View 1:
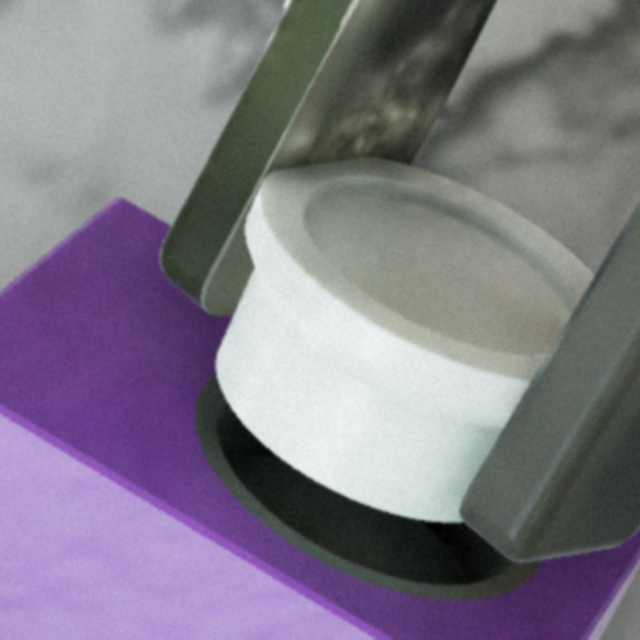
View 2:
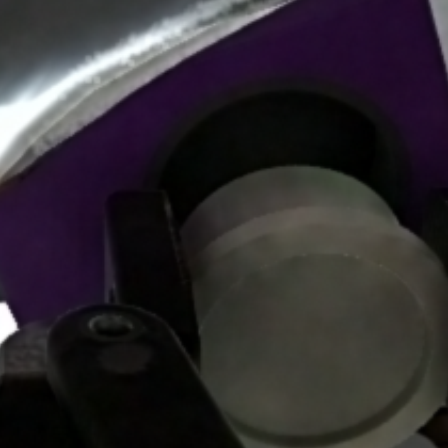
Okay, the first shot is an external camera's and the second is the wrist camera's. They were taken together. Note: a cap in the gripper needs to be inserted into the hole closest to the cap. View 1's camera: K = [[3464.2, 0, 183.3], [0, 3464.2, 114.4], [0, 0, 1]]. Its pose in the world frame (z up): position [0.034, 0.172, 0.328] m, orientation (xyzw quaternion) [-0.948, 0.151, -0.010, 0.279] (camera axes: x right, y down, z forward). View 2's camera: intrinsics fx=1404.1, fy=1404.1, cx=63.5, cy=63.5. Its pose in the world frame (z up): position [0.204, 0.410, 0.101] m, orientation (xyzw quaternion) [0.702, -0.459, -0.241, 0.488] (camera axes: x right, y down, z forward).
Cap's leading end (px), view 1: (367, 420)
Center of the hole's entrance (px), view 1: (371, 474)
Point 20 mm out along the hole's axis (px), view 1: (460, 295)
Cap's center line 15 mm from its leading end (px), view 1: (436, 280)
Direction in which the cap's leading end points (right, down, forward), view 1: [-0.37, 0.84, 0.41]
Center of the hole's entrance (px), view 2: (276, 196)
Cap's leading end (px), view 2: (286, 267)
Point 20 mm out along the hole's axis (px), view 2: (310, 294)
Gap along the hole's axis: 8 mm
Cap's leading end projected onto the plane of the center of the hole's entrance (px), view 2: (274, 232)
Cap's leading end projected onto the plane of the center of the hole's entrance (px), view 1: (335, 487)
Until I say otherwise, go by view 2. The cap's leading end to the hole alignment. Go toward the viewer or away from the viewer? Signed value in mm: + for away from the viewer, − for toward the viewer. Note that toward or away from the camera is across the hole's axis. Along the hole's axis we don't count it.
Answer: -5
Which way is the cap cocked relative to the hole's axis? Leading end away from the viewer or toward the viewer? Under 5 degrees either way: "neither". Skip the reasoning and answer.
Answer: neither
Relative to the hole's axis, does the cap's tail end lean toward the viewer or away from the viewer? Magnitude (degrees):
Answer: Toward, 2.1 degrees
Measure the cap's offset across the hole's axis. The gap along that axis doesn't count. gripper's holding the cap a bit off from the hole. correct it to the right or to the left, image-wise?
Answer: to the right
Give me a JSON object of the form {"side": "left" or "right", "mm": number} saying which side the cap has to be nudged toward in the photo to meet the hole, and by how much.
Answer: {"side": "right", "mm": 2}
